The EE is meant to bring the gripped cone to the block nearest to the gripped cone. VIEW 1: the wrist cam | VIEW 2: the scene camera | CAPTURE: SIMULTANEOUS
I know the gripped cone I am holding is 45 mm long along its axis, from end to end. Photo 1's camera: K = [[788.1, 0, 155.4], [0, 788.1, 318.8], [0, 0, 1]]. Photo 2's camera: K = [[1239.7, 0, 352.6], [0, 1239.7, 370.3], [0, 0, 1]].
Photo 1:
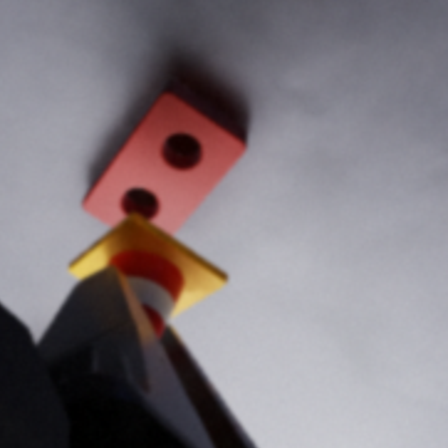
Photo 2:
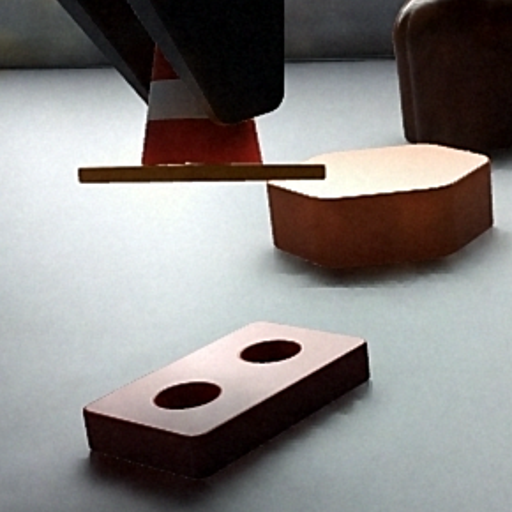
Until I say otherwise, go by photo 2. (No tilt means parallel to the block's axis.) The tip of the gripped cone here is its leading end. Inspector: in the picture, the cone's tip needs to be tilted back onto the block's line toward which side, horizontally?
Right
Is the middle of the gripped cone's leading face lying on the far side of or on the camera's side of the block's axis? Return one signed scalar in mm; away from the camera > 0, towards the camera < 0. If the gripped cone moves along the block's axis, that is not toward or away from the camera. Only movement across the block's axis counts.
+7.0
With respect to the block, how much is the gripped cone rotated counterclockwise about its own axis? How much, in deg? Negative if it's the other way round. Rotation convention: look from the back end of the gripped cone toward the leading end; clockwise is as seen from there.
-7
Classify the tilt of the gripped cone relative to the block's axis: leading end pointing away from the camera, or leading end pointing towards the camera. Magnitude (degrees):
Towards, 12 degrees
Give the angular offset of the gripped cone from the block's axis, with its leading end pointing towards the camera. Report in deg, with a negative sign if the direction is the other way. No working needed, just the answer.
+12
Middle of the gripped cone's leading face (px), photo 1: (147, 268)
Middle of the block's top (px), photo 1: (160, 178)
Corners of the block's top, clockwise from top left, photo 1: (163, 87), (250, 146), (157, 256), (79, 208)
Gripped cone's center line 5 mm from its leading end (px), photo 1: (142, 285)
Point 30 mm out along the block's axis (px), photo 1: (140, 245)
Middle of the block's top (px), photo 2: (229, 372)
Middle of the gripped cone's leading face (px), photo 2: (202, 182)
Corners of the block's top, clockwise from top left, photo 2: (75, 409), (254, 319), (371, 338), (198, 439)
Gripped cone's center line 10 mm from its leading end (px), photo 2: (200, 116)
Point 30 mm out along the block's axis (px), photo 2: (204, 188)
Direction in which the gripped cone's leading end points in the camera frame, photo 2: [0.01, 0.99, 0.15]
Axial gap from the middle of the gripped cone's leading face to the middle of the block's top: 29.5 mm
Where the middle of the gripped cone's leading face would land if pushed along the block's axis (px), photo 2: (227, 357)
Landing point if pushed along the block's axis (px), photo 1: (165, 201)
